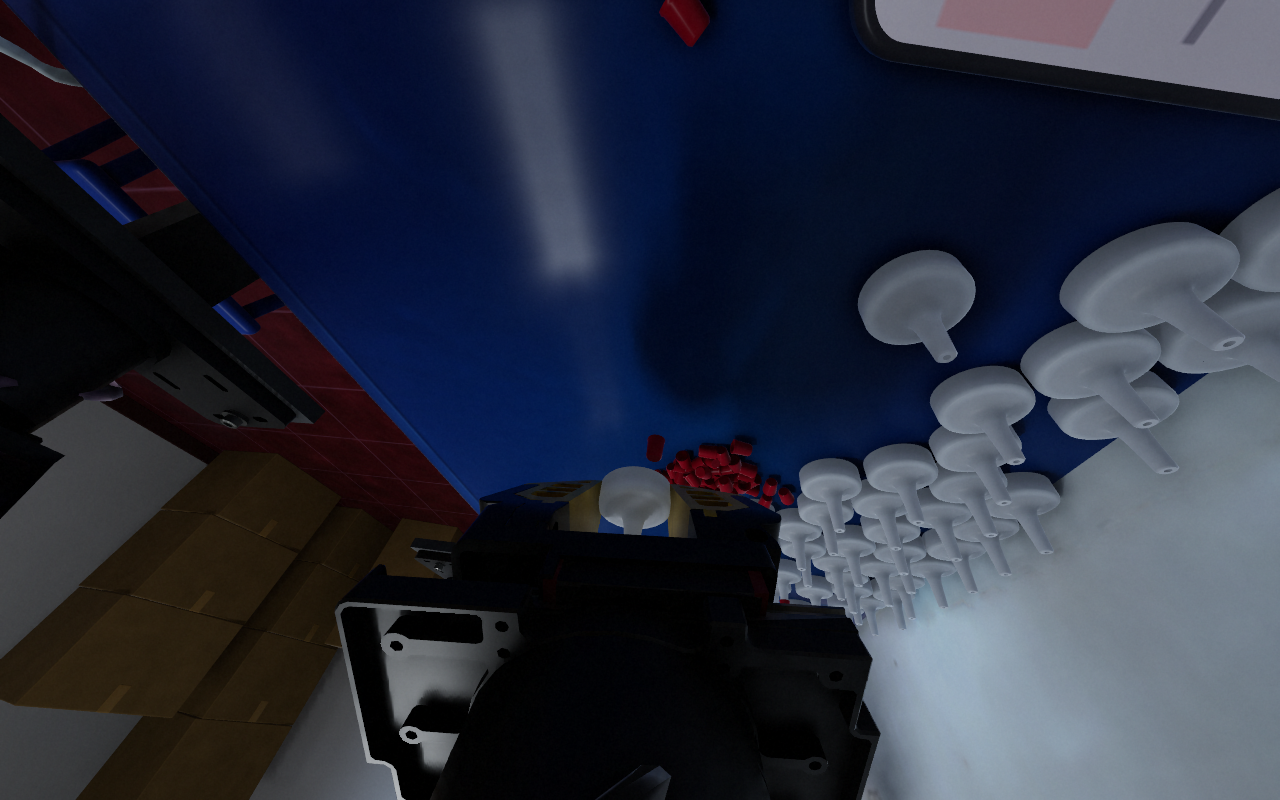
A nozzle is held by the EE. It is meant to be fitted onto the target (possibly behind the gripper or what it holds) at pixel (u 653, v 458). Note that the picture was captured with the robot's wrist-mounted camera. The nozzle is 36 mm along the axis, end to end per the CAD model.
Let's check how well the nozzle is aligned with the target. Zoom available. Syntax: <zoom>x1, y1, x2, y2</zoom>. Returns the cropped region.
<zoom>560, 430, 670, 540</zoom>
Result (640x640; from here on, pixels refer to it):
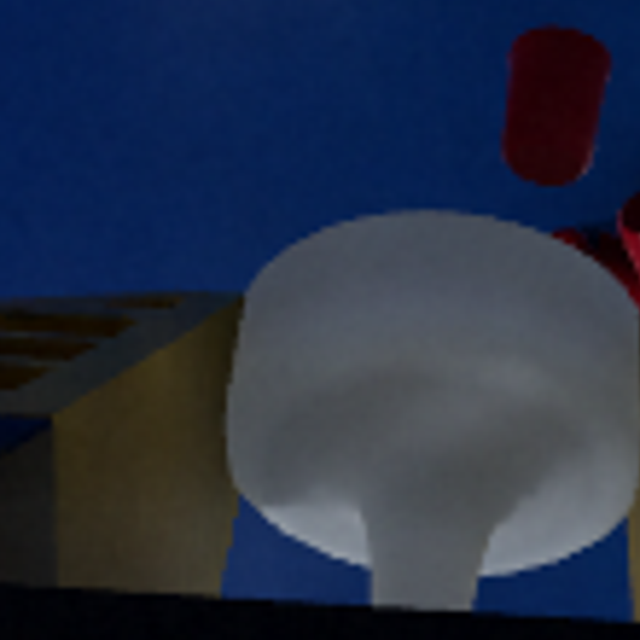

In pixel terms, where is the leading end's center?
(442, 343)

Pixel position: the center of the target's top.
(544, 165)

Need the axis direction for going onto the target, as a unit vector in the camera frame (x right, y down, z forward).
[0.16, -0.73, 0.66]

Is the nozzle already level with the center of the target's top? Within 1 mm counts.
No

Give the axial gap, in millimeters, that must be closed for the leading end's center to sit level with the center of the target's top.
11.5 mm

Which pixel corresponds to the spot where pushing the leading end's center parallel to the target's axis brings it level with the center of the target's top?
(465, 217)

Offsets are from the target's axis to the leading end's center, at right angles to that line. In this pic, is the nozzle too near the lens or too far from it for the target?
Too far

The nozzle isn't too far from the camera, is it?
Yes, it is.

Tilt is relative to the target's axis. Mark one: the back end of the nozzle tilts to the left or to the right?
right

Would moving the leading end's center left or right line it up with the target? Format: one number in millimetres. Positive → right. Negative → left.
5.5

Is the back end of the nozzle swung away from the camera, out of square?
No
